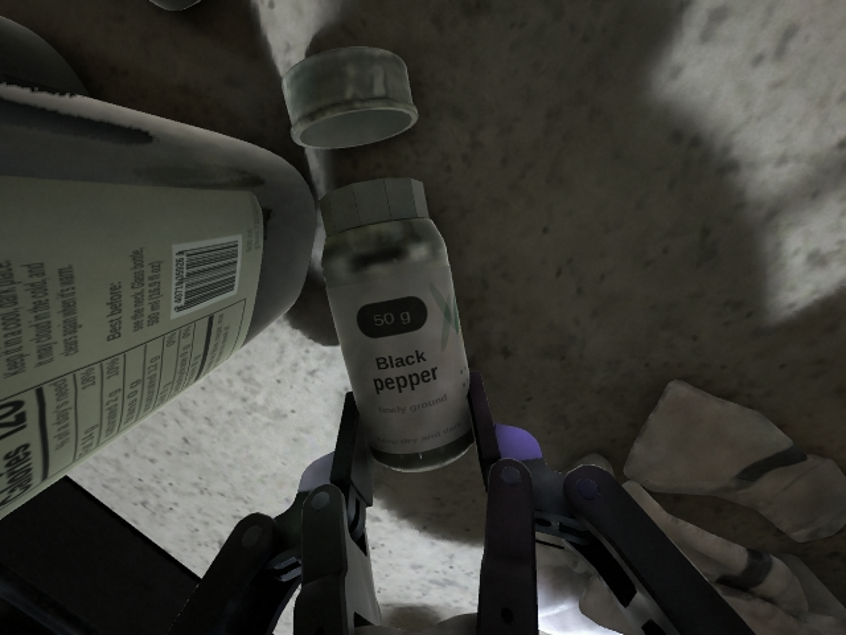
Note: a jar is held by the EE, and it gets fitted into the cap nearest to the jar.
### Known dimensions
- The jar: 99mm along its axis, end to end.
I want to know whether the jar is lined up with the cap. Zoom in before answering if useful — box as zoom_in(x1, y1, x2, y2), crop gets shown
zoom_in(160, 50, 680, 570)
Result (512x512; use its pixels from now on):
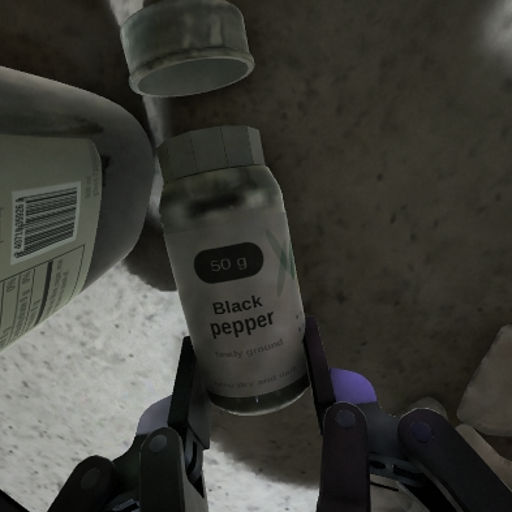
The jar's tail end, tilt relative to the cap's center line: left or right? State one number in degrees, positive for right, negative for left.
-1.4
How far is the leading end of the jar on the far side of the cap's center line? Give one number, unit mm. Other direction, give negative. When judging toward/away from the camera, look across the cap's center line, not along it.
-2
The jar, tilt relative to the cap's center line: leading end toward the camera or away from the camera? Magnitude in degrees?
7.3° away
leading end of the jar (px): (208, 142)
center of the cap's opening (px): (193, 78)
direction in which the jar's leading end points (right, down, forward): [-0.19, -0.97, -0.15]
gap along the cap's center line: 21 mm
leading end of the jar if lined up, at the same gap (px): (208, 143)
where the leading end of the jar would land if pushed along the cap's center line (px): (193, 76)
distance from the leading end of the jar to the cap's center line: 2 mm
